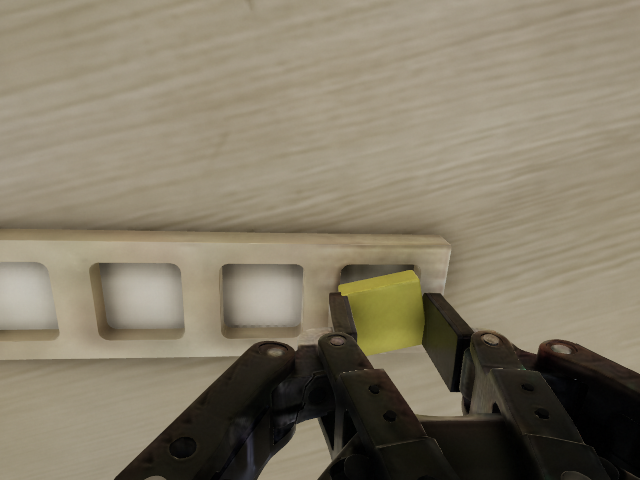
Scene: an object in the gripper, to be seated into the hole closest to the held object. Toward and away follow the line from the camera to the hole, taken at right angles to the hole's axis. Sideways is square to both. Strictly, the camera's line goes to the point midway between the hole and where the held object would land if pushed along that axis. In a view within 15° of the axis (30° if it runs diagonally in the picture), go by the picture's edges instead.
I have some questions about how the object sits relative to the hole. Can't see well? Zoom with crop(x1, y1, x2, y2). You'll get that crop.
crop(300, 230, 460, 390)
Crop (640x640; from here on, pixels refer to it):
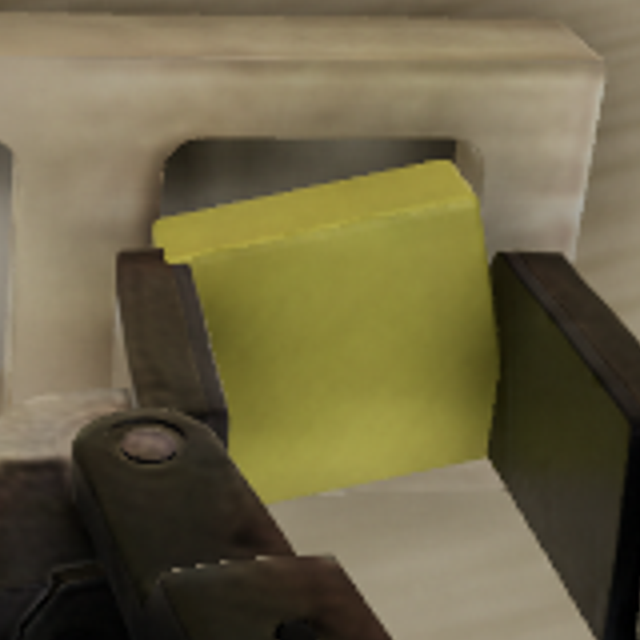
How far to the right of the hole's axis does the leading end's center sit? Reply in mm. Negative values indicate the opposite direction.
0
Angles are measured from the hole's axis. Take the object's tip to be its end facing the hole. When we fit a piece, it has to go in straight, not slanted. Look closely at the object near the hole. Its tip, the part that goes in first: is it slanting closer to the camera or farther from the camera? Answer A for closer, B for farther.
B
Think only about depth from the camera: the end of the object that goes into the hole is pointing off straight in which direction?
Away from the camera
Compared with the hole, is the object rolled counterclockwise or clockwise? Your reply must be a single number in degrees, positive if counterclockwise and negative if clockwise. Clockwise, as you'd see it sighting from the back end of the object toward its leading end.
14.2
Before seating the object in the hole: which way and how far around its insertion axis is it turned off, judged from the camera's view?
counterclockwise 14.2°
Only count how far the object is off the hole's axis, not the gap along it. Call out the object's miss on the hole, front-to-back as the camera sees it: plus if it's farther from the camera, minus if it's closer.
-2 mm
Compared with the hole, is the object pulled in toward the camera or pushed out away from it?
Pulled in
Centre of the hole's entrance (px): [312, 288]
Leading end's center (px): [321, 311]
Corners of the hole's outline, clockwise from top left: [164, 136], [489, 138], [447, 427], [142, 431]
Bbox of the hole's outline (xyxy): [142, 136, 489, 431]
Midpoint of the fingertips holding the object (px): [329, 333]
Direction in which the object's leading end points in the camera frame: [-0.06, -0.30, 0.95]
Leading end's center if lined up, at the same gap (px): [329, 322]
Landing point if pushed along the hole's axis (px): [304, 277]
